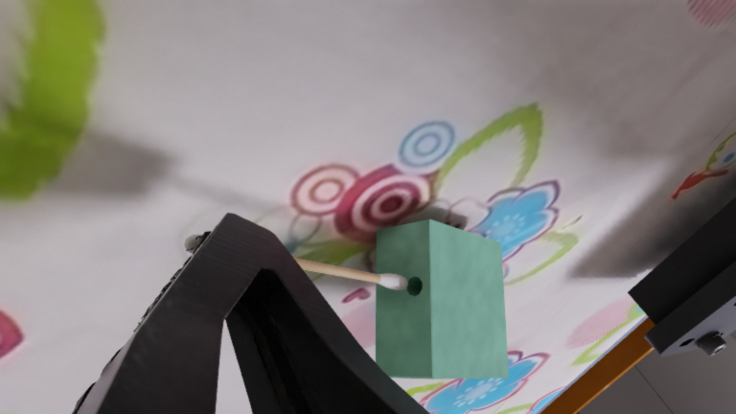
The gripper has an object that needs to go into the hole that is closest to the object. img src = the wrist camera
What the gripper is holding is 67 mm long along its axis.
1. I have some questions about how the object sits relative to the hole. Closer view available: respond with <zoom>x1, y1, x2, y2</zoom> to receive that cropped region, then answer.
<zoom>310, 200, 440, 330</zoom>
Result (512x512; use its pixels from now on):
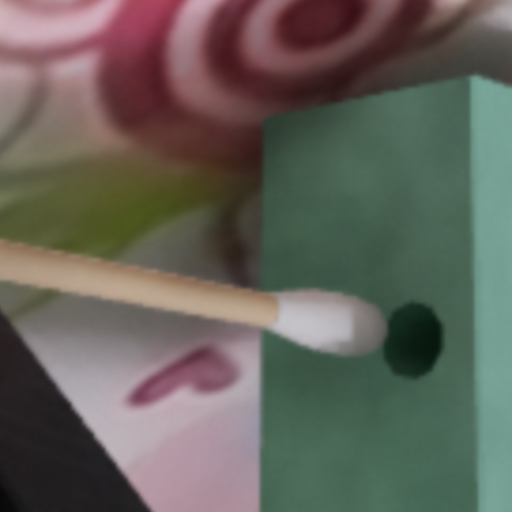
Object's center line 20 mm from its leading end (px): (184, 293)
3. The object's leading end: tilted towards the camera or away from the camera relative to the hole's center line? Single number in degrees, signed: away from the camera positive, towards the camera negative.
1
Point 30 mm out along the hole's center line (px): (98, 282)
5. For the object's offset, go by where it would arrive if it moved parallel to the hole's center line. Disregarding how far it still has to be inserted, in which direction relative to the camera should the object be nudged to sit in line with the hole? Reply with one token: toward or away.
toward
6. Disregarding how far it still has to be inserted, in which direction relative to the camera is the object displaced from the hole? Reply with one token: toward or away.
away
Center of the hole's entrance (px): (412, 340)
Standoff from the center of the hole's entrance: 0 mm
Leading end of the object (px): (379, 331)
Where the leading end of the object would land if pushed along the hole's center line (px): (381, 332)
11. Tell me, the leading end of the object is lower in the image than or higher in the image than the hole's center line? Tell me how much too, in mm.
0 mm
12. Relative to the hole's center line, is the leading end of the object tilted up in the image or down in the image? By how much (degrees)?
0°
